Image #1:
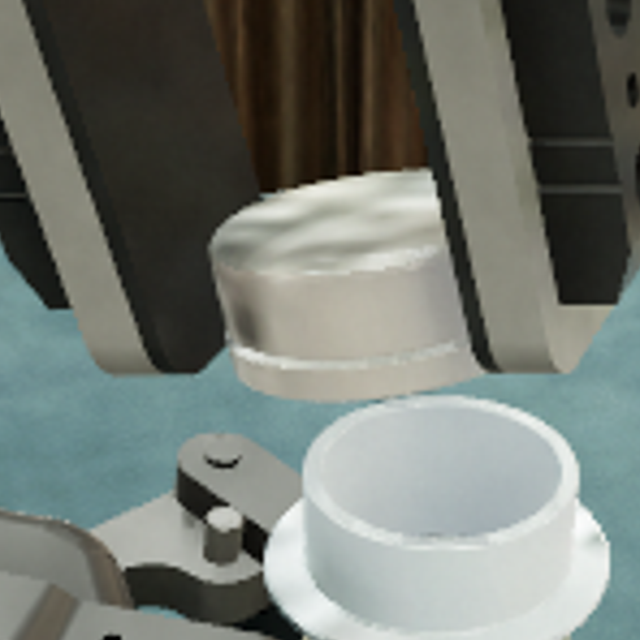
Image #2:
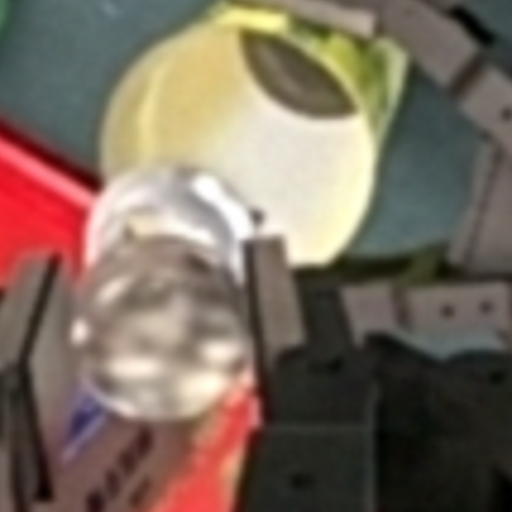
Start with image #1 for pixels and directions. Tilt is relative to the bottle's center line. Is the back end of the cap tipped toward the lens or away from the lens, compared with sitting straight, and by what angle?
Away from the lens, 12°
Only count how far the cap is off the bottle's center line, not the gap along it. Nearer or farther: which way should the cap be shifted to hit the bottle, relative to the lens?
Nearer
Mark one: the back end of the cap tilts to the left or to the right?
left
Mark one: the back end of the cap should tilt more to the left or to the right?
right
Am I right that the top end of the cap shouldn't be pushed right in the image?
No
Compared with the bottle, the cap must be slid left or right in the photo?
Right
